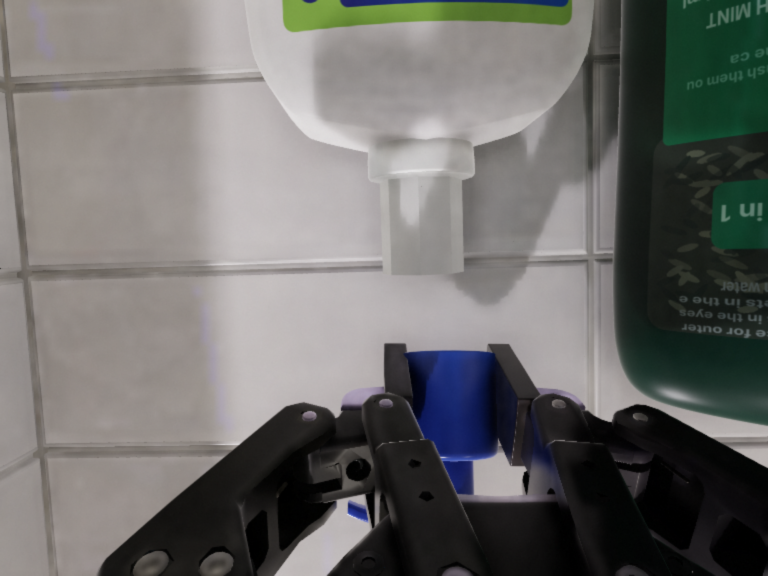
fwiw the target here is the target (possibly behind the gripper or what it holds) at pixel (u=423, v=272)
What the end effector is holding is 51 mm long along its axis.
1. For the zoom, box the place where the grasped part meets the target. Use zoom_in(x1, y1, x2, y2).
zoom_in(280, 230, 570, 520)
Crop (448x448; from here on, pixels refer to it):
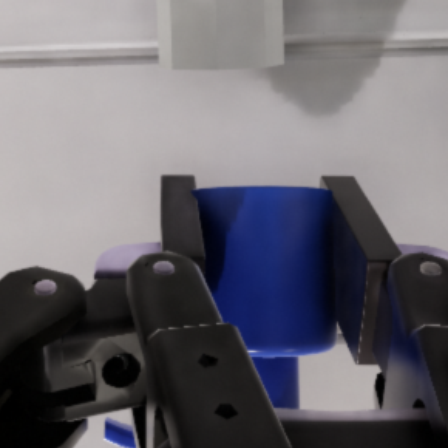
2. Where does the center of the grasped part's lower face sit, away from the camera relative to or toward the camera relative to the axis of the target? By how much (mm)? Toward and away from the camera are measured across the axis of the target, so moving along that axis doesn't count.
Can't tell exactly from this view: probably between 12.0 mm toward and 8.0 mm away. A closer look or another angle would help.
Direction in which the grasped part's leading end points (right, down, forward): [0.00, -0.98, 0.19]
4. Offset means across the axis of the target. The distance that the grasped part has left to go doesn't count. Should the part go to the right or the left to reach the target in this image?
The left
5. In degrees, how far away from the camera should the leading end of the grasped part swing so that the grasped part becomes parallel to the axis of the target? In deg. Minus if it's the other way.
-16.1
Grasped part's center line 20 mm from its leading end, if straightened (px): (261,285)
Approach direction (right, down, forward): [-0.03, -1.00, -0.09]
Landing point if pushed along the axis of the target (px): (256,64)
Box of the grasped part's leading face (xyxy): [187, 185, 332, 195]
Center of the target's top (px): (221,66)
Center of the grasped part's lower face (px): (259,191)
